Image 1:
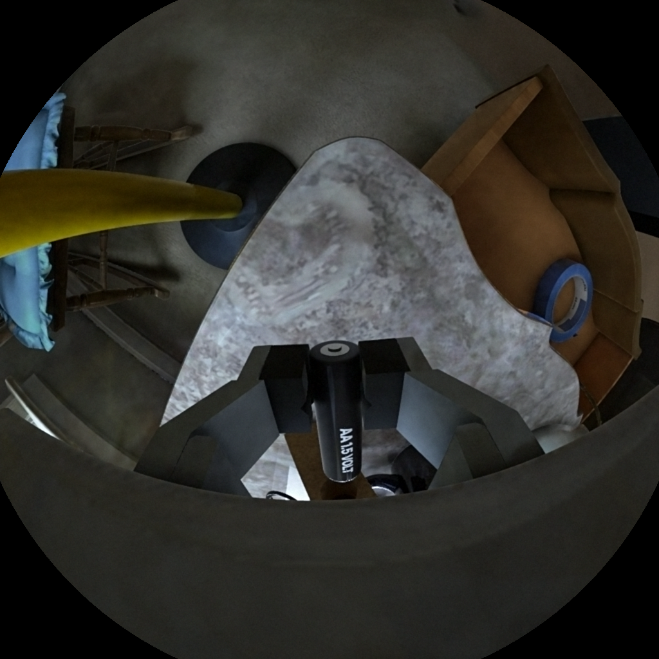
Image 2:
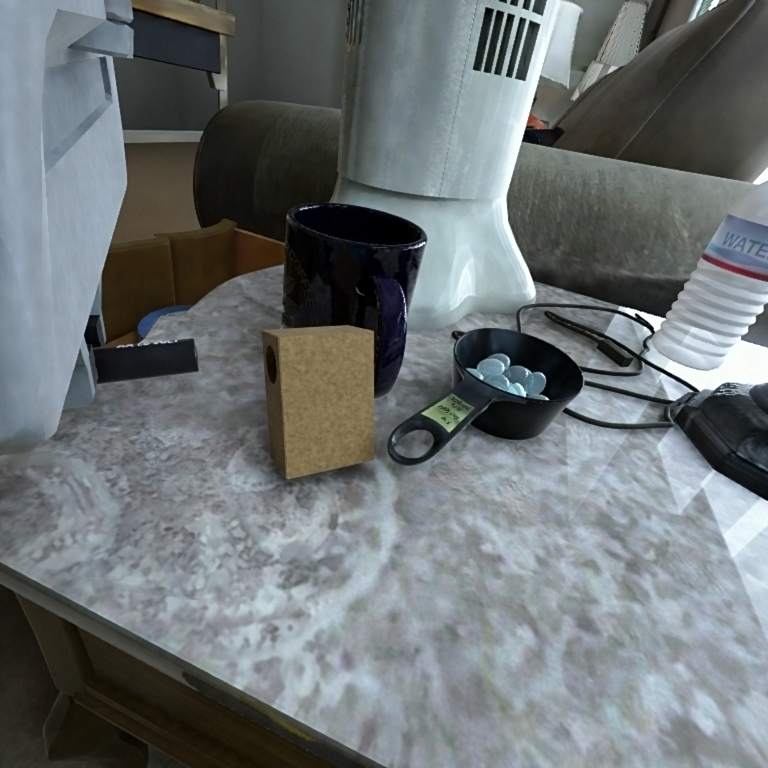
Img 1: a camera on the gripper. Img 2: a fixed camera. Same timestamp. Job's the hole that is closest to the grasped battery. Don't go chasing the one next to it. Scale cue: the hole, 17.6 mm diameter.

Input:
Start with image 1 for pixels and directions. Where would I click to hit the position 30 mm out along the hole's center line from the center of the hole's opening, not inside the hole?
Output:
[329, 458]
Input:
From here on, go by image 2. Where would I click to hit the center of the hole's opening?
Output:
[271, 364]
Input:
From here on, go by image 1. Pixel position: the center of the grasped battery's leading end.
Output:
[342, 468]
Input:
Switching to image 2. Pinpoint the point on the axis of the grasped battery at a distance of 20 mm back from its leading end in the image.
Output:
[143, 360]
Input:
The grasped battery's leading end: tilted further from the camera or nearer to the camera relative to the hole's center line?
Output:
nearer
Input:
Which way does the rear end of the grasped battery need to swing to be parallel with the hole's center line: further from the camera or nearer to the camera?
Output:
nearer
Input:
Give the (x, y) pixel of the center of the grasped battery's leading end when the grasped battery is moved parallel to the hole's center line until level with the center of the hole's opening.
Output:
[268, 349]
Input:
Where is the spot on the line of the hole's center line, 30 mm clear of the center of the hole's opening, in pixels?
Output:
[198, 371]
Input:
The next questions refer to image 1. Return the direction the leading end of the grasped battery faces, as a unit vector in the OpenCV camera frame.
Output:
[0.07, 0.93, 0.35]
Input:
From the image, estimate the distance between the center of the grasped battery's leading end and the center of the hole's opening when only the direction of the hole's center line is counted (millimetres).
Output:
29.6
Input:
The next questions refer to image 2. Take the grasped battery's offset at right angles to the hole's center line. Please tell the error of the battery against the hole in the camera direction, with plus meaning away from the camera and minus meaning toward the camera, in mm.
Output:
+1.5 mm
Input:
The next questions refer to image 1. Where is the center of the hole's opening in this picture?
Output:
[338, 491]
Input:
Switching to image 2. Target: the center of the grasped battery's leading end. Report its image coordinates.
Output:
[197, 354]
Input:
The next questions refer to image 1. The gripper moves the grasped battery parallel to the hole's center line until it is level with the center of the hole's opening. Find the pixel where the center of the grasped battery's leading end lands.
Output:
[349, 499]
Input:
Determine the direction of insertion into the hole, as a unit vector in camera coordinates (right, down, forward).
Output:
[0.15, 0.89, 0.44]
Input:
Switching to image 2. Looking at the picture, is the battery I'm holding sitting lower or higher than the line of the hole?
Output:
higher
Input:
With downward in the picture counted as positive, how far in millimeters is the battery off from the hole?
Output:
-6.8 mm
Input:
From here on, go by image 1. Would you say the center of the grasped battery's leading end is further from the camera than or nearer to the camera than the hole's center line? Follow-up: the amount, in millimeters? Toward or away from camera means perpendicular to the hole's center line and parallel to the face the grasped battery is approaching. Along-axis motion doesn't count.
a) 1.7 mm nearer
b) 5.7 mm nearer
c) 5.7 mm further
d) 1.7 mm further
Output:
b
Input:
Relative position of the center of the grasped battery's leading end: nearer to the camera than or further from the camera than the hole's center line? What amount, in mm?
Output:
5.7 mm nearer
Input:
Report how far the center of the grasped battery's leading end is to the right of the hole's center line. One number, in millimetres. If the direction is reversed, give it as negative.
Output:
4.0
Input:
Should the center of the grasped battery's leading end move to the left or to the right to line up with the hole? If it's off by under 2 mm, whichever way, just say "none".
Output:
left
